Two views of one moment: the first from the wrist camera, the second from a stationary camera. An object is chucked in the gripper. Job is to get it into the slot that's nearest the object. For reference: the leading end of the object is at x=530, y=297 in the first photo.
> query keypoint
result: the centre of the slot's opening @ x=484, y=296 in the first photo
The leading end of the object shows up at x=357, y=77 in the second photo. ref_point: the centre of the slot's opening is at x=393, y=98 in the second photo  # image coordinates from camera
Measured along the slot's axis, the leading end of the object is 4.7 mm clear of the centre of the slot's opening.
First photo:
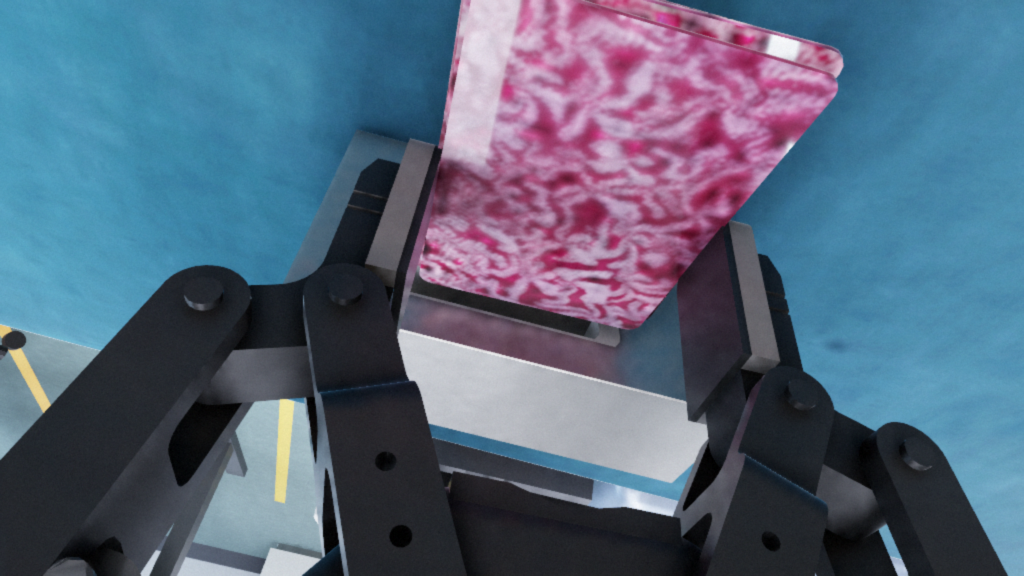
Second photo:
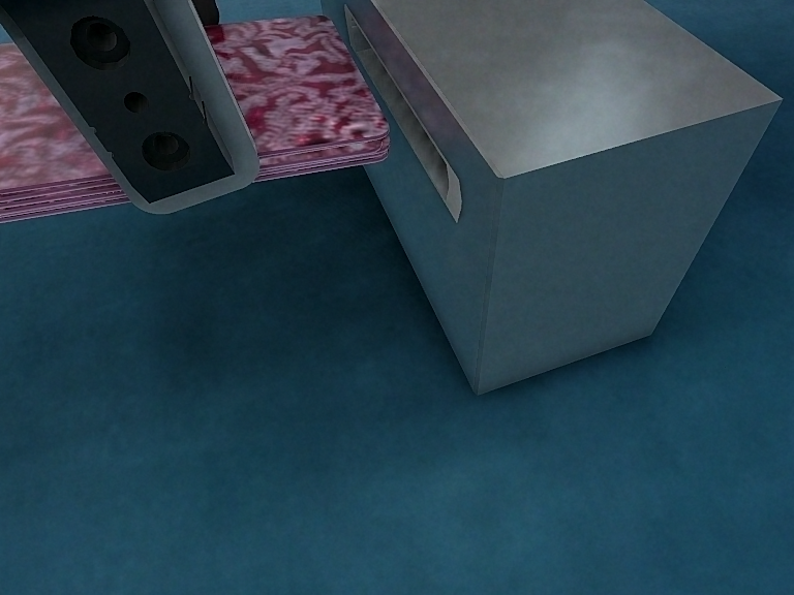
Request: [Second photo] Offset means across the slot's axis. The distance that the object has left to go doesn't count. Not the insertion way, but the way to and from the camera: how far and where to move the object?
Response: 9 mm closer to the camera
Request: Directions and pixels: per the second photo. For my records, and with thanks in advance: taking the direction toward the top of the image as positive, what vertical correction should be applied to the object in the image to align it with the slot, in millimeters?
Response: -6 mm
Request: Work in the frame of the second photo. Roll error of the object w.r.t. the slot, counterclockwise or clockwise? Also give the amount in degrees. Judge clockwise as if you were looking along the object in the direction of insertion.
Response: Counterclockwise, 2 degrees
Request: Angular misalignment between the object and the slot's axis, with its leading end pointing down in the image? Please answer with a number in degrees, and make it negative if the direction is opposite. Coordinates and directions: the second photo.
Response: 6
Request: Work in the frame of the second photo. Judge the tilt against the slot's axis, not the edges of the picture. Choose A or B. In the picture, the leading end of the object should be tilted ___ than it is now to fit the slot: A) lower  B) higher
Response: B
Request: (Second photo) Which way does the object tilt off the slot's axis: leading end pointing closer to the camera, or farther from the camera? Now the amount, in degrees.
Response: Farther, 2 degrees
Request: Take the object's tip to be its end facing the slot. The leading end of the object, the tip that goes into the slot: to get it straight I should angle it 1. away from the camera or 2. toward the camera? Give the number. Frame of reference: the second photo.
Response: 2
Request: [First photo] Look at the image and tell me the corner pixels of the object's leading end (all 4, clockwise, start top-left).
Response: x=427, y=262, x=633, y=311, x=632, y=331, x=422, y=282
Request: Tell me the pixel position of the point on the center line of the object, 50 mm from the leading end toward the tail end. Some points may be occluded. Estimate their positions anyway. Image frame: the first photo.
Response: x=587, y=173
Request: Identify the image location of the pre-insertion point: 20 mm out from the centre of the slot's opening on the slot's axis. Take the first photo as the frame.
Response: x=498, y=248
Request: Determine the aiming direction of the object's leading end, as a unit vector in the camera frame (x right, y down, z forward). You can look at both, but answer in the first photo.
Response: [-0.20, 0.49, 0.85]
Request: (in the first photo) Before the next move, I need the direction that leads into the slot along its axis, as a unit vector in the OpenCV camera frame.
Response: [-0.20, 0.58, 0.79]
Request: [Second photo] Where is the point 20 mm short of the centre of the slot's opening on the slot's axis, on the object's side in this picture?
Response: x=303, y=120
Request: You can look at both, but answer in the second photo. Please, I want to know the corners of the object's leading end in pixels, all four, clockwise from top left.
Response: x=328, y=15, x=395, y=129, x=394, y=156, x=329, y=39
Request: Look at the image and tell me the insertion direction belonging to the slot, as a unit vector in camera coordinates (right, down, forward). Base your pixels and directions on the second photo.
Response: [0.94, -0.29, 0.16]
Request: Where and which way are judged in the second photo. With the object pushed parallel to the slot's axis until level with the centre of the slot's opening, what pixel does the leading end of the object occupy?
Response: x=377, y=72
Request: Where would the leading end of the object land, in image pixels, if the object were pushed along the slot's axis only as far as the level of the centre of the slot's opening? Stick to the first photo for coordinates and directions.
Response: x=526, y=307
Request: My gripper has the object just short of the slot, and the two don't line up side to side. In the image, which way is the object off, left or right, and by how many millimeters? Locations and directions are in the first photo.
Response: Right, 11 mm
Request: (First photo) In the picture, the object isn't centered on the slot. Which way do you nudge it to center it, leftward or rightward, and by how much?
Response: Leftward, 11 mm
